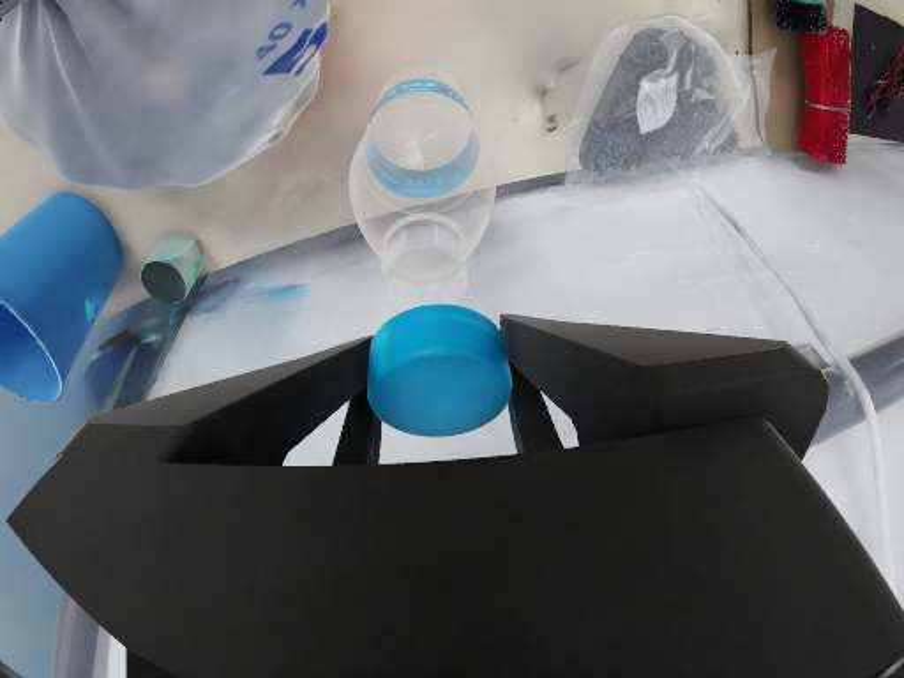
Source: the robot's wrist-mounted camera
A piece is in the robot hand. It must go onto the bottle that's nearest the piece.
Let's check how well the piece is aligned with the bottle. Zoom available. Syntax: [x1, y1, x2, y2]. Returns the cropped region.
[290, 150, 550, 410]
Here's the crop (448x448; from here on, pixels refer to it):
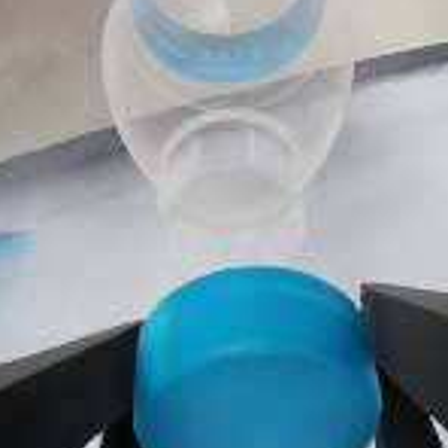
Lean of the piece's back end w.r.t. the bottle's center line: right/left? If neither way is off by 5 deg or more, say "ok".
ok
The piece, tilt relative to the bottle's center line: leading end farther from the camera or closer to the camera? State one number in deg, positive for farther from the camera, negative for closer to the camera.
1
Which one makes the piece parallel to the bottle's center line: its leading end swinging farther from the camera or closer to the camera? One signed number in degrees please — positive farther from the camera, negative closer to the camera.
-1
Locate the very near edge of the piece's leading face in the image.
(250, 263)
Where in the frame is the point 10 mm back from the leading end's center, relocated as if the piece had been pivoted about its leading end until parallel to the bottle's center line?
(257, 409)
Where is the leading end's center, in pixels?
(253, 352)
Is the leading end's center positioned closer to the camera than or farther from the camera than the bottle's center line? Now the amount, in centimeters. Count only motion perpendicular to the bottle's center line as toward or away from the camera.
closer, 0.3 cm
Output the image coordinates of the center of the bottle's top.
(233, 223)
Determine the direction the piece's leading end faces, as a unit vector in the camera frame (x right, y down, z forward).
[-0.07, -0.71, 0.71]
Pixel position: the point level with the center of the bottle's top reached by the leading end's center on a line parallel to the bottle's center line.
(245, 209)
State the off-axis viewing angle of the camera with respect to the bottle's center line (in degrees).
37 deg
